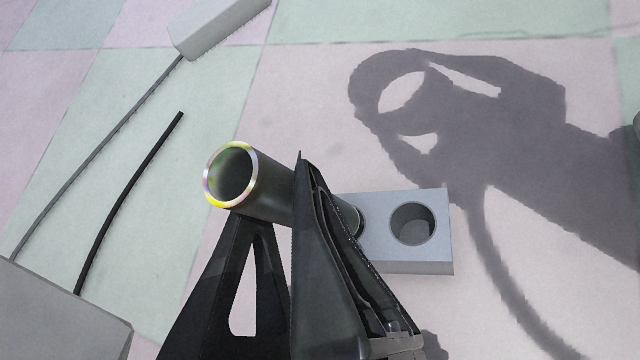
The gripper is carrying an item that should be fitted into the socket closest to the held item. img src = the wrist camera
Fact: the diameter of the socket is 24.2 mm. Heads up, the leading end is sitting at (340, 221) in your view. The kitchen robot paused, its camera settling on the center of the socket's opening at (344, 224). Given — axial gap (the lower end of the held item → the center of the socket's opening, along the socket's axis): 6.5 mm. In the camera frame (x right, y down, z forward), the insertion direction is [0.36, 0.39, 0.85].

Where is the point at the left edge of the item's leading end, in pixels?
(323, 223)
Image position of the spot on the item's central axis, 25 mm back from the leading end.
(323, 213)
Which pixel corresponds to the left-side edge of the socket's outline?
(325, 226)
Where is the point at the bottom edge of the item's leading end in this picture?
(342, 241)
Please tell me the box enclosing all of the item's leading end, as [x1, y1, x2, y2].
[323, 202, 359, 241]
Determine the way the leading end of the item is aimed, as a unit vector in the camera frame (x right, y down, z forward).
[0.42, 0.26, 0.87]
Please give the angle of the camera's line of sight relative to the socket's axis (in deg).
24
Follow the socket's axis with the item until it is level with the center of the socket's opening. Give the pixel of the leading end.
(344, 224)
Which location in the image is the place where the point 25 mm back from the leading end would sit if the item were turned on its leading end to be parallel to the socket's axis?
(326, 207)
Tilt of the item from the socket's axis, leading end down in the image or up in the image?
Up
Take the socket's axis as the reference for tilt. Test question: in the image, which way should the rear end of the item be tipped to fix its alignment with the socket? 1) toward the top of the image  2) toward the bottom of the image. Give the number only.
1
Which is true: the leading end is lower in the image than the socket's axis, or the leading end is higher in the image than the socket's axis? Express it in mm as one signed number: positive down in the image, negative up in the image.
0.1
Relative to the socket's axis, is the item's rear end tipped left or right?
Left
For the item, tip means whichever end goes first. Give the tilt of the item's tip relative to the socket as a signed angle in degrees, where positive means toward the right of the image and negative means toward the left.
+4°
